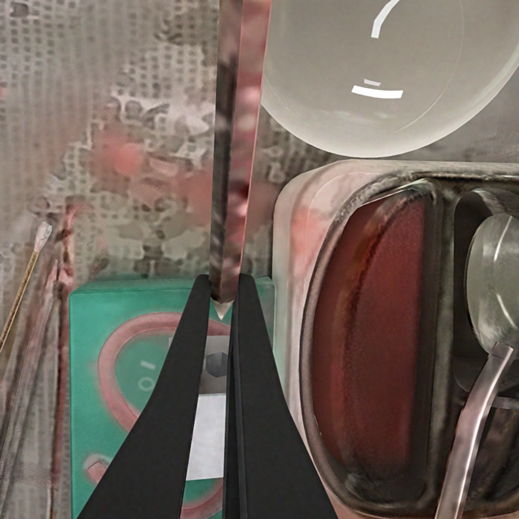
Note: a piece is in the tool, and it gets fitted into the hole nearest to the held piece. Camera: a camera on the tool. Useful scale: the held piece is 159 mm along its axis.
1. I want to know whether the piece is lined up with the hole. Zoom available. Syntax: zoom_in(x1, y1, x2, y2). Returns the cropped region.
zoom_in(120, 190, 340, 410)
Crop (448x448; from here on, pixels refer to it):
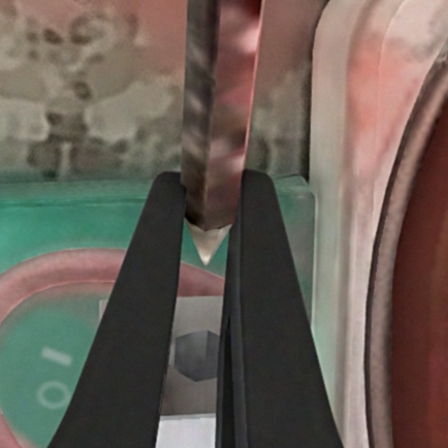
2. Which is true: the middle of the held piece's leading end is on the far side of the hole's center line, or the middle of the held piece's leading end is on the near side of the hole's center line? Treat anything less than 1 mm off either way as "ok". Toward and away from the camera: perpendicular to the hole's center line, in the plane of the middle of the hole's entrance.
far side
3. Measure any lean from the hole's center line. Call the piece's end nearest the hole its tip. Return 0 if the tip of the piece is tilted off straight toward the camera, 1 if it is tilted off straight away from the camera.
1
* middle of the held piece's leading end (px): (205, 262)
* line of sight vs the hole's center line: 41.8°
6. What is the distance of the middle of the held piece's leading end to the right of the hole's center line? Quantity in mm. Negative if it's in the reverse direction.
-0.5
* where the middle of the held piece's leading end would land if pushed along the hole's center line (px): (199, 340)
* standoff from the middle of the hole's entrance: 14.2 mm
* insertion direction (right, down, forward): [-0.11, 0.81, 0.57]
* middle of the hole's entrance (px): (201, 355)
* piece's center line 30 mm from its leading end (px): (219, 97)
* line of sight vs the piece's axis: 33.6°
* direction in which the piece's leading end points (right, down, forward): [-0.11, 0.65, 0.75]
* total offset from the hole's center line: 2.6 mm
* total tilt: 13.6°
